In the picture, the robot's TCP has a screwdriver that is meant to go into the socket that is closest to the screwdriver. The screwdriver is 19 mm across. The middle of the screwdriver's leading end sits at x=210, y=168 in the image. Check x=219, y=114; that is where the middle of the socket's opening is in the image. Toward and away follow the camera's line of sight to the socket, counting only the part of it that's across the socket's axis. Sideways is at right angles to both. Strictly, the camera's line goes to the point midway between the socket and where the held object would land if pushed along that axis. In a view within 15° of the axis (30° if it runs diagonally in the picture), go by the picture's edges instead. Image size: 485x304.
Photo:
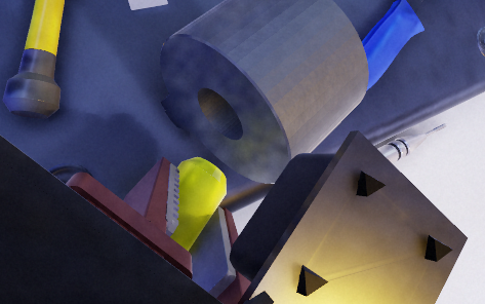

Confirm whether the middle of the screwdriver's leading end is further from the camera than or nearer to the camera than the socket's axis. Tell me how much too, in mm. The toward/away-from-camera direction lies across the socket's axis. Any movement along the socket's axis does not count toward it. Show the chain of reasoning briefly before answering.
Leading end at x=210, y=168, socket at x=219, y=114
Gap along the axis ≈ 9.6 mm
Pushed straight in, it lands at x=229, y=151
Its miss has a component of 16.5 px further from the camera
Scale that way ≈ 1.18 px/mm
Offset = 16.5 / 1.18 = 14.0 mm
Final answer: Further, 14.0 mm

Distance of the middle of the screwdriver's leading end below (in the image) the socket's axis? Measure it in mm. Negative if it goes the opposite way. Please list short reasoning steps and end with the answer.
Leading end at x=210, y=168, socket at x=219, y=114
Gap along the axis ≈ 9.6 mm
Pushed straight in, it lands at x=229, y=151
Its miss has a component of 34.3 px toward the bottom of the picture
Scale that way ≈ 2.93 px/mm
Offset = 34.3 / 2.93 = 11.7 mm
Final answer: 11.7

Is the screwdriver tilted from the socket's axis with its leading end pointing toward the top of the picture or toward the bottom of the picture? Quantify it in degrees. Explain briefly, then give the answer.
Leading end at x=210, y=168
10 mm back along its center line: x=193, y=192
If it were straight, that would be at x=189, y=187
The difference has a component of 6.9 px toward the bottom of the picture
At about 2.98 px/mm, that's 6.9 / 2.98 = 2.3 mm
Its back end leans asin(2.3 / 10) = 13° that way, so its leading end points toward the top of the picture
Final answer: Up, 13°

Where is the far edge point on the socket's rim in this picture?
x=210, y=123

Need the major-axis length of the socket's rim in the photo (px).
64 px

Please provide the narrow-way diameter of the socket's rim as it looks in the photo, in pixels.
27 px

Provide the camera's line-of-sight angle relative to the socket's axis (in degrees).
65°
